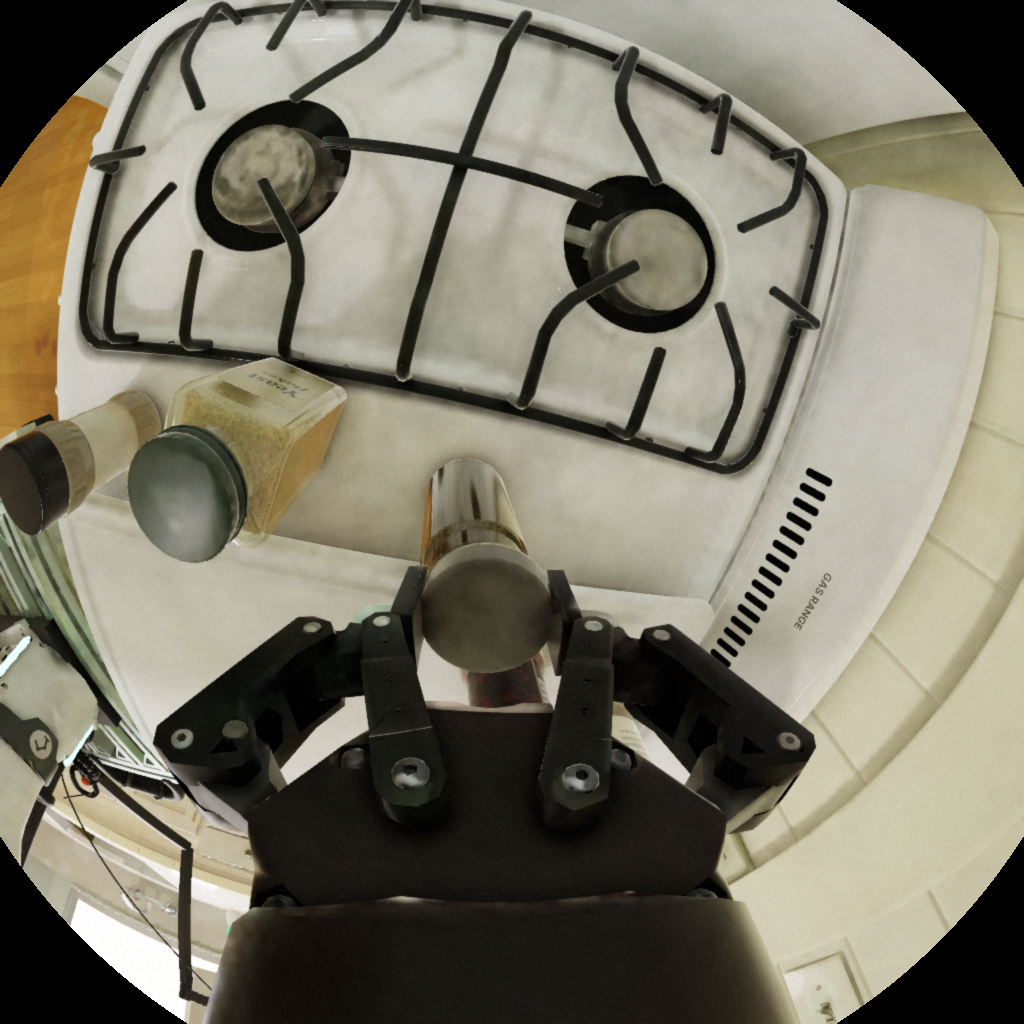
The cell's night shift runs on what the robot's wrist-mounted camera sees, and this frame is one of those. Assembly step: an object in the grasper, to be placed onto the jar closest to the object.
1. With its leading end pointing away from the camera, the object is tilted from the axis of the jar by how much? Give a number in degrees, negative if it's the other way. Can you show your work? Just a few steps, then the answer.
Leading end at [486, 601]
10 mm back along its center line: [486, 615]
If it were straight, that would be at [489, 619]
The difference has a component of 3.5 px nearer to the camera
At about 2.27 px/mm, that's 3.5 / 2.27 = 1.5 mm
Its rear end leans asin(1.5 / 10) = 9° that way, so its leading end points further from the camera
Final answer: 9
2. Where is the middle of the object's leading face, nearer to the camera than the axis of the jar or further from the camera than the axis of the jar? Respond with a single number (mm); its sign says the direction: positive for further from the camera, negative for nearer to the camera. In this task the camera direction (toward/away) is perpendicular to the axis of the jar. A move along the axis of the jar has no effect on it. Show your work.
Leading end at [486, 601], jar at [477, 587]
Gap along the axis ≈ 8.4 mm
Pushed straight on, it lands at [484, 587]
Its miss has a component of 1.1 px further from the camera
Scale that way ≈ 2.18 px/mm
Offset = 1.1 / 2.18 = 0.5 mm
Final answer: 0.5
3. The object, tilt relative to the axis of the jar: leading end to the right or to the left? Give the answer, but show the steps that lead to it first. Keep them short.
Leading end at [486, 601]
10 mm back along its center line: [486, 615]
If it were straight, that would be at [489, 619]
The difference has a component of 2.4 px to the left
At about 3.0 px/mm, that's 2.4 / 3.0 = 0.8 mm
Its rear end leans asin(0.8 / 10) = 5° that way, so its leading end points to the right
Final answer: Right
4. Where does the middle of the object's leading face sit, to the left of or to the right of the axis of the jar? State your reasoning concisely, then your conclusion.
Leading end at [486, 601], jar at [477, 587]
Gap along the axis ≈ 8.4 mm
Pushed straight on, it lands at [484, 587]
Its miss has a component of 6.8 px to the right
Scale that way ≈ 2.7 px/mm
Offset = 6.8 / 2.7 = 2.5 mm
Final answer: Right
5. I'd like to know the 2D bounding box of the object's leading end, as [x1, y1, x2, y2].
[422, 541, 549, 652]
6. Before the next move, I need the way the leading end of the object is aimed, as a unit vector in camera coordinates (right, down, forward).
[-0.05, -0.30, 0.95]
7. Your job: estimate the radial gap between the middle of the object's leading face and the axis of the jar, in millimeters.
2.6
